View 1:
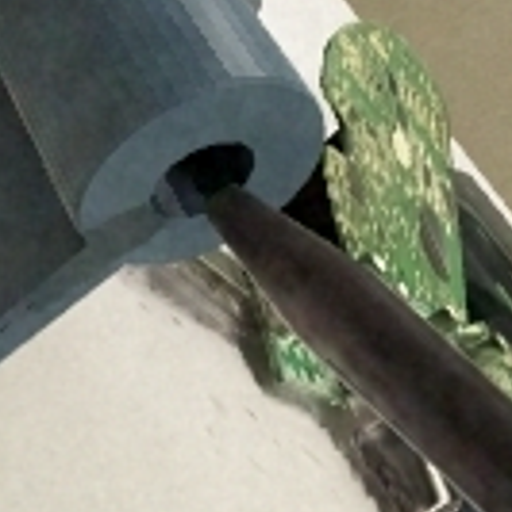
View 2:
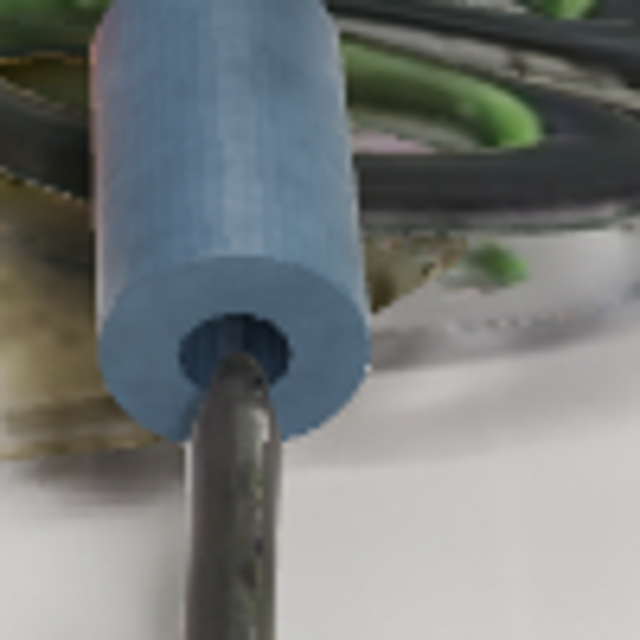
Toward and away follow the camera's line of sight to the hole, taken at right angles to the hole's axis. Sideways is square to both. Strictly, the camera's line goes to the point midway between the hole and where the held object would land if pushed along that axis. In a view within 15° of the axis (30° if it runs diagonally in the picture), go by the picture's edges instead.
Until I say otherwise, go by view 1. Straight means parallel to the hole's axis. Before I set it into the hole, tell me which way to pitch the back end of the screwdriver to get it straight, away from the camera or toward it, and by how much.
Away from the camera by 7°
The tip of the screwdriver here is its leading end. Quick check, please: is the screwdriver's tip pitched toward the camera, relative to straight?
No
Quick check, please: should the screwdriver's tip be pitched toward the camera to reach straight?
Yes
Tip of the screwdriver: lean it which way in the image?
Right
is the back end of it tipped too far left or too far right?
right
